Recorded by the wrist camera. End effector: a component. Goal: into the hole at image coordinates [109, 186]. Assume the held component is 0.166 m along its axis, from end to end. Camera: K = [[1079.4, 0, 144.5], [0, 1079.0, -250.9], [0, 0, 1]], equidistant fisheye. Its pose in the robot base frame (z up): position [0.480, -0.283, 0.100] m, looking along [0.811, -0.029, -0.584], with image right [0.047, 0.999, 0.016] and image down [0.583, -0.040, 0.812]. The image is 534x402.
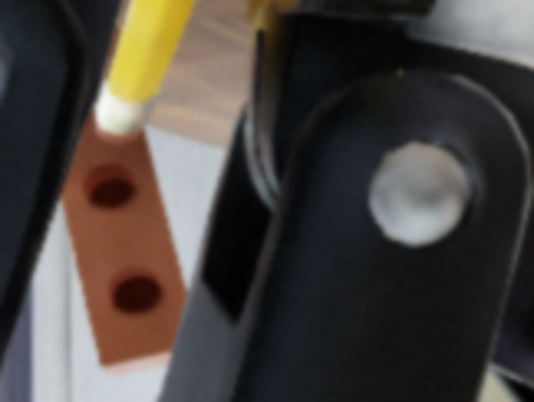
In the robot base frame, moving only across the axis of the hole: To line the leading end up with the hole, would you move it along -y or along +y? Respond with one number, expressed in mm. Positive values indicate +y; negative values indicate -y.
-2

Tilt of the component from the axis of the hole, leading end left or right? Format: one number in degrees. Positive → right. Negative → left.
-11

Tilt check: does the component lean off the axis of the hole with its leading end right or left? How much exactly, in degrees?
11° left

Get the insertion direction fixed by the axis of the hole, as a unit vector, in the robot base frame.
[1.00, 0.00, 0.00]

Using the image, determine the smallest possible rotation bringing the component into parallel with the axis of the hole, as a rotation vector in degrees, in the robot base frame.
[0, 5, 11]

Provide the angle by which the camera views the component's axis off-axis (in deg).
21

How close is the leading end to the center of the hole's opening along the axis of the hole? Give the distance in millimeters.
Can't tell exactly when looking along the axis: about 0 to 15 mm. A look from the side would settle it.

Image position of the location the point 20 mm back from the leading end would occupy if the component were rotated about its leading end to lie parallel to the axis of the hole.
(107, 87)

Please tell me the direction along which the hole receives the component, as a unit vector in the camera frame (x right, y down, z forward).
[0.05, 0.58, 0.81]

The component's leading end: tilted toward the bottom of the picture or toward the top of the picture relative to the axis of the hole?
down

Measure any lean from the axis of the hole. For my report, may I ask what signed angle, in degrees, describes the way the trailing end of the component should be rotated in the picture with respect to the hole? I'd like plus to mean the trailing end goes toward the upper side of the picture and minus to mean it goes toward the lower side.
-5°

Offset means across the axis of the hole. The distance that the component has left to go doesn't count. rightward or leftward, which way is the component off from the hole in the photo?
rightward

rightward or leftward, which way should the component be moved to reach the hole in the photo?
leftward

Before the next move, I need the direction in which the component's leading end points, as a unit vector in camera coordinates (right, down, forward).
[-0.14, 0.64, 0.75]

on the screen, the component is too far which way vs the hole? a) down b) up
b

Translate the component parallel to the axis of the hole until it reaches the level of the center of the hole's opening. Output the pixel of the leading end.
(122, 146)

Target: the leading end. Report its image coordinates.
(117, 127)
